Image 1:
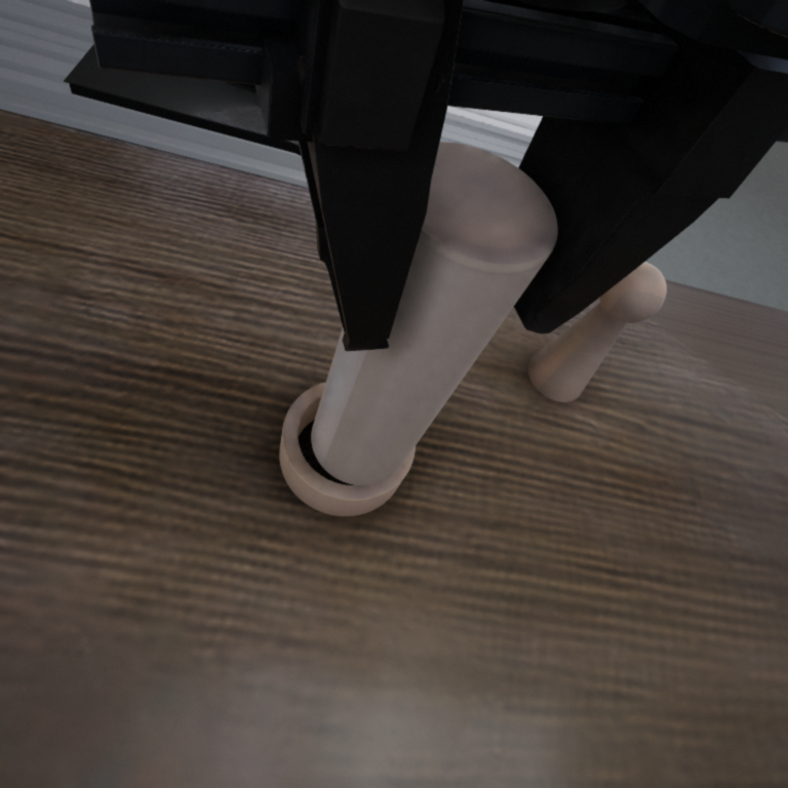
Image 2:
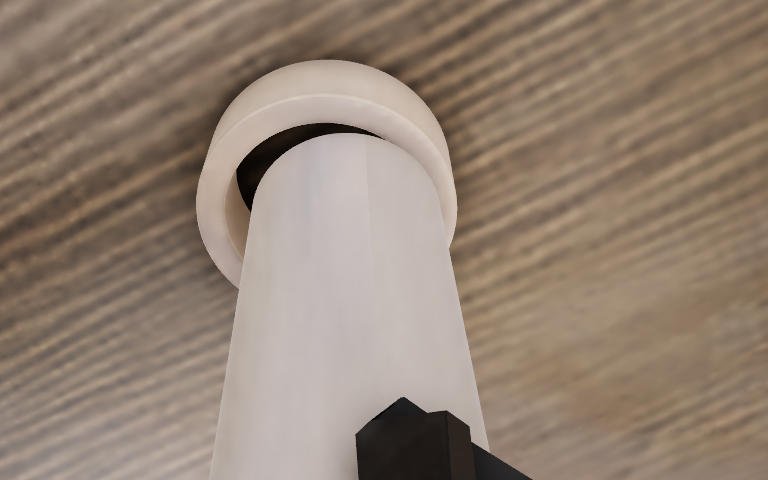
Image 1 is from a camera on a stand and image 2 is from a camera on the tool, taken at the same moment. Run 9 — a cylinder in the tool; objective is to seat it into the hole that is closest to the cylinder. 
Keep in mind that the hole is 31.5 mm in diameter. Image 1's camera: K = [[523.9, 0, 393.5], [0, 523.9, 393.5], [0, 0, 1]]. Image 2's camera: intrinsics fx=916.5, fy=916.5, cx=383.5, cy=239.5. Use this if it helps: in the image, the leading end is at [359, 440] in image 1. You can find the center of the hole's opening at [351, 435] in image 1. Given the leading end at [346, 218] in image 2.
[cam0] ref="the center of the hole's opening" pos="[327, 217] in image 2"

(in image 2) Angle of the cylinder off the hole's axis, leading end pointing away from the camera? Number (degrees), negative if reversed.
1
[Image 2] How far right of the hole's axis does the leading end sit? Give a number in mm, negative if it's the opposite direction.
3.0
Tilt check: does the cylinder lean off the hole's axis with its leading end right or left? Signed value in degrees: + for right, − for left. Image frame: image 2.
-1
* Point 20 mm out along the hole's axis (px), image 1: [363, 401]
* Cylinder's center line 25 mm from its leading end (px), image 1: [379, 398]
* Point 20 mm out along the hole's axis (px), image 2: [322, 291]
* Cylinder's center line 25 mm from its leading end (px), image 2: [348, 311]
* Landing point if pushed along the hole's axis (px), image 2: [346, 216]
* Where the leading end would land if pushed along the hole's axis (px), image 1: [359, 441]
